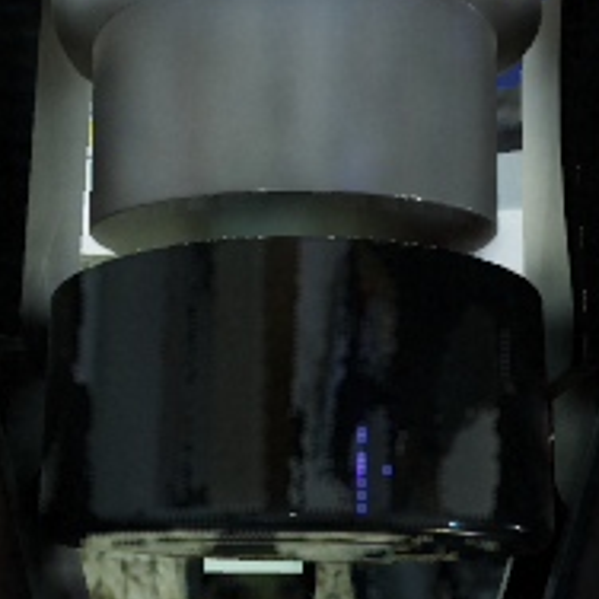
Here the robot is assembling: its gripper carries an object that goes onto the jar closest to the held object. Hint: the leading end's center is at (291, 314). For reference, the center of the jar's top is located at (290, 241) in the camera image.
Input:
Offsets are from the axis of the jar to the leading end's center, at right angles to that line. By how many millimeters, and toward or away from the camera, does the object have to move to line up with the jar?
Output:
2.3 mm away from the camera.

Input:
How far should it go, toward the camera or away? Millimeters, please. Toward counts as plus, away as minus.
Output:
-2.3 mm

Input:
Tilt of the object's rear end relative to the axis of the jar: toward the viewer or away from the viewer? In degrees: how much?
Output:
toward, 7°

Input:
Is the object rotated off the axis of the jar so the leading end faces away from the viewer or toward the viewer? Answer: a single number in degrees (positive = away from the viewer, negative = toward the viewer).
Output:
7
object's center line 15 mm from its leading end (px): (291, 475)
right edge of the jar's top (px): (497, 241)
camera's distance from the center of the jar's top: 10.6 cm
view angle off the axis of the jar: 78°
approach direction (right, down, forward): [0.02, -0.99, 0.13]
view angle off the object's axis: 75°
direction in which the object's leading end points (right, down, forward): [0.02, -0.97, 0.25]
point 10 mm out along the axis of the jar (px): (289, 345)
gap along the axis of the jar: 7.4 mm
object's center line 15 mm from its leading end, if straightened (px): (290, 476)
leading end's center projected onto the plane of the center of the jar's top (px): (291, 236)
